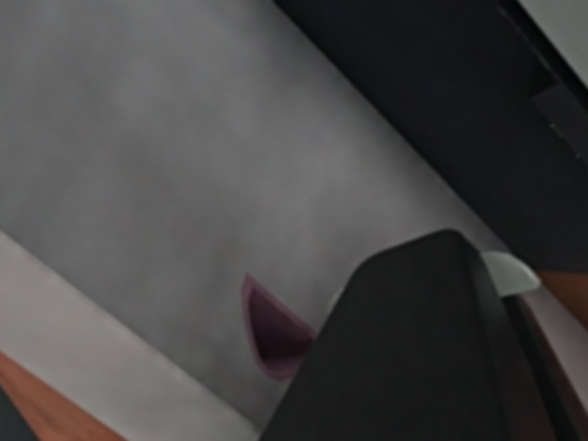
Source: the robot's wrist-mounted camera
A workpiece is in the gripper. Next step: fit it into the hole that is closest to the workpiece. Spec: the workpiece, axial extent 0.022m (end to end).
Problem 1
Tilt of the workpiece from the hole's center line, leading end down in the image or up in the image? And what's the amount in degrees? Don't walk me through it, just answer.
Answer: Down, 1°

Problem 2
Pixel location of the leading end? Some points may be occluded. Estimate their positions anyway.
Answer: (332, 313)

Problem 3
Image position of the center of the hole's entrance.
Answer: (276, 341)

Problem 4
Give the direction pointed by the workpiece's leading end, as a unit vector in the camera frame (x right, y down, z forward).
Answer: [-0.76, 0.19, 0.62]

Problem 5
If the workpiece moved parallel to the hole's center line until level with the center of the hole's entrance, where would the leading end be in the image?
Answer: (273, 323)

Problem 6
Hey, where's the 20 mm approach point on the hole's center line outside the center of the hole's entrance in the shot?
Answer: (447, 313)

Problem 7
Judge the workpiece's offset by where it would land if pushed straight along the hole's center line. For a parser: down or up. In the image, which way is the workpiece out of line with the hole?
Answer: up

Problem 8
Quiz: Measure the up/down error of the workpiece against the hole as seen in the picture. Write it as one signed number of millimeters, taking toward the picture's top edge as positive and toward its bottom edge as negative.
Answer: +1.8 mm

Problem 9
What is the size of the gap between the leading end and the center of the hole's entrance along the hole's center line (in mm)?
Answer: 7.4 mm

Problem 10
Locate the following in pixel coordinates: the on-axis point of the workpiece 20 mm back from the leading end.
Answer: (514, 278)
